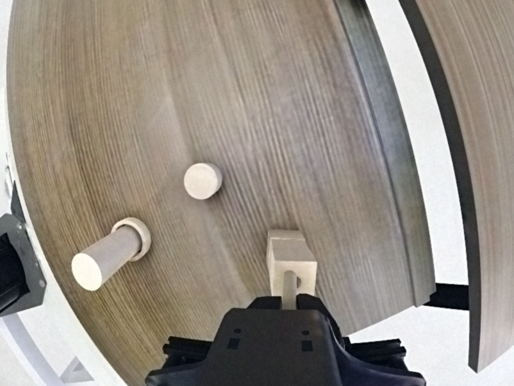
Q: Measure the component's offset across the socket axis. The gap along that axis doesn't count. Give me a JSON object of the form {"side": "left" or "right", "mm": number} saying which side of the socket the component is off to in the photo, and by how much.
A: {"side": "left", "mm": 1}
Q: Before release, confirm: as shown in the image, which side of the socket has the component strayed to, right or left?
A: Left
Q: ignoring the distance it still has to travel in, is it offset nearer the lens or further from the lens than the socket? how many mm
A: nearer the lens, 8 mm
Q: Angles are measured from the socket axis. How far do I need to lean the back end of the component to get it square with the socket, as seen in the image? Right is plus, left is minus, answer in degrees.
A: 9°
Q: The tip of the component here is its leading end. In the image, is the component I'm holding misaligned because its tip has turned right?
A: Yes
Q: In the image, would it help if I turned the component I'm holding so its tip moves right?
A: No
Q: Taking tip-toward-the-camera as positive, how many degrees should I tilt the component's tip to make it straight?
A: -3 degrees
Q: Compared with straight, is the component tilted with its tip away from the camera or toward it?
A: It's tilted with its tip toward the camera.
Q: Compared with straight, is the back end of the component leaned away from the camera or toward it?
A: Away from the camera
